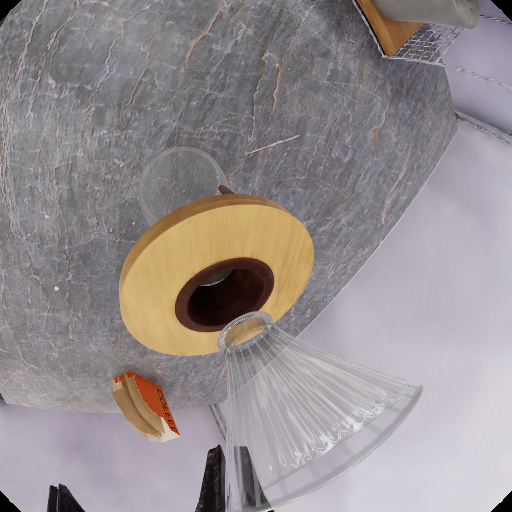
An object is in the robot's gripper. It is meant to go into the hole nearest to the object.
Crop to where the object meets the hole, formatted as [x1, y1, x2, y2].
[150, 180, 450, 480]
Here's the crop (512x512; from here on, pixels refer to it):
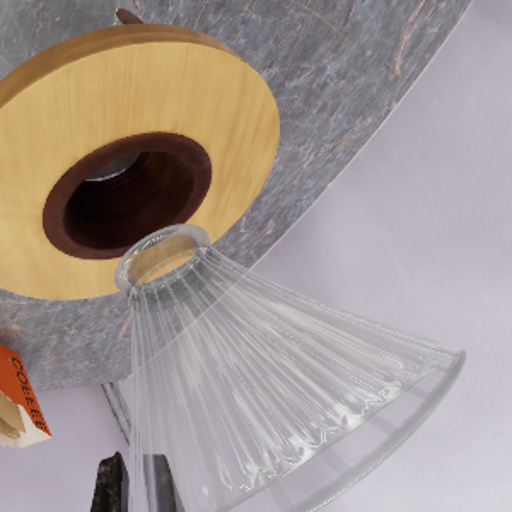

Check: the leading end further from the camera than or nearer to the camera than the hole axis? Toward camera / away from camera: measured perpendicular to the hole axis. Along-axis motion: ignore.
Further

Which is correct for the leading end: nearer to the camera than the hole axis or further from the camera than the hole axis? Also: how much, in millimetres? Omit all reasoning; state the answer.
Further, 5.2 mm

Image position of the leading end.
(161, 259)

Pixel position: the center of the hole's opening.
(132, 205)

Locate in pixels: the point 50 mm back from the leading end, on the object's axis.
(247, 391)

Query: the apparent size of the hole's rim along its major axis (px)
137 px

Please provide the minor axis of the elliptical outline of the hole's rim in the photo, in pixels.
83 px

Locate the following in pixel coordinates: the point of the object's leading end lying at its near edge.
(147, 233)

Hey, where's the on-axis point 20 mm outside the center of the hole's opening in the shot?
(155, 251)

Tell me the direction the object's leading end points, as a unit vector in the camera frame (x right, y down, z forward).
[-0.47, -0.55, 0.69]

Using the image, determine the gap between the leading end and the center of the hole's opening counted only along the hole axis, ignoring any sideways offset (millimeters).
20.7 mm

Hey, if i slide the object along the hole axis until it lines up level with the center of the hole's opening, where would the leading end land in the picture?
(137, 212)
